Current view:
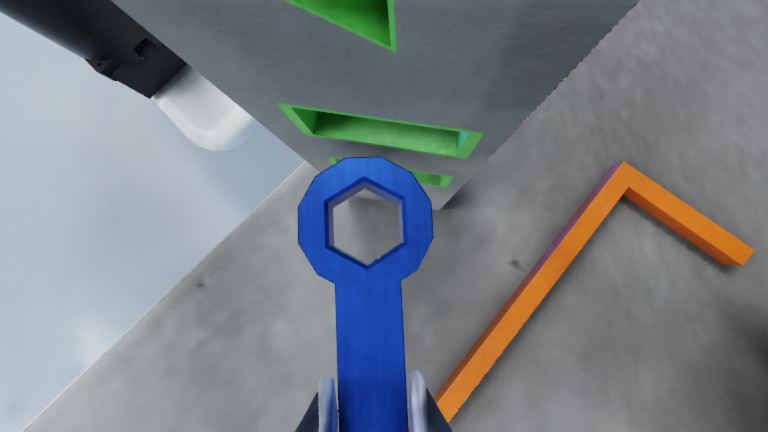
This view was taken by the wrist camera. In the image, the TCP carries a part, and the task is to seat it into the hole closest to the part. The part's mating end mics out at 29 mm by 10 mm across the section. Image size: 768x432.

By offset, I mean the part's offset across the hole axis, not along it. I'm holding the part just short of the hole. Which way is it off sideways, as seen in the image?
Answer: Left.

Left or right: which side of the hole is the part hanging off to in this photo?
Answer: left

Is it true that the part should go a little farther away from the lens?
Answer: No

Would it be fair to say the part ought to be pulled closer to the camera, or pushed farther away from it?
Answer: pulled

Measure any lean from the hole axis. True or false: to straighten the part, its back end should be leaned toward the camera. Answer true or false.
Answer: false

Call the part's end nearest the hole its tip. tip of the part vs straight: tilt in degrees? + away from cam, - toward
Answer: +2.8°

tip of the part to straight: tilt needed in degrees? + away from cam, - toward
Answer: -2.8°

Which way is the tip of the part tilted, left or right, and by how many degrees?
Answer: Left, 12.5 degrees

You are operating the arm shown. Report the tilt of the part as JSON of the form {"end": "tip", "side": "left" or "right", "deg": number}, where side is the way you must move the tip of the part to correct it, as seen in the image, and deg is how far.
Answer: {"end": "tip", "side": "right", "deg": 12.5}

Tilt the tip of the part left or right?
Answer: Right
